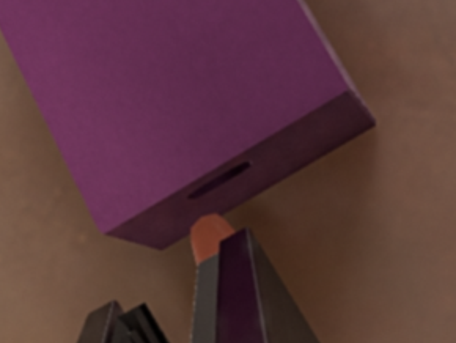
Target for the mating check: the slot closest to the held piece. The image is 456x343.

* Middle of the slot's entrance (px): (219, 180)
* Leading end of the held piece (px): (202, 217)
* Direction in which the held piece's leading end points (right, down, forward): [-0.40, -0.76, 0.51]
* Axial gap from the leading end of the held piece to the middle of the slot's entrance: 1.6 mm
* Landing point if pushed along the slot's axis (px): (196, 206)
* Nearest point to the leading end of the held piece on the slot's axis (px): (226, 192)
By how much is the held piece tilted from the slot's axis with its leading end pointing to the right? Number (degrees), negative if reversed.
1
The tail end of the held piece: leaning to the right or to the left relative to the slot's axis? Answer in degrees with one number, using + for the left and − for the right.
1
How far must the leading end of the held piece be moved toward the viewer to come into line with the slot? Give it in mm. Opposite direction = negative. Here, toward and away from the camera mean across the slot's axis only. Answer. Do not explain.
5.9
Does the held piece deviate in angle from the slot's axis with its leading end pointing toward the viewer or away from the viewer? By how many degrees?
Away, 10°
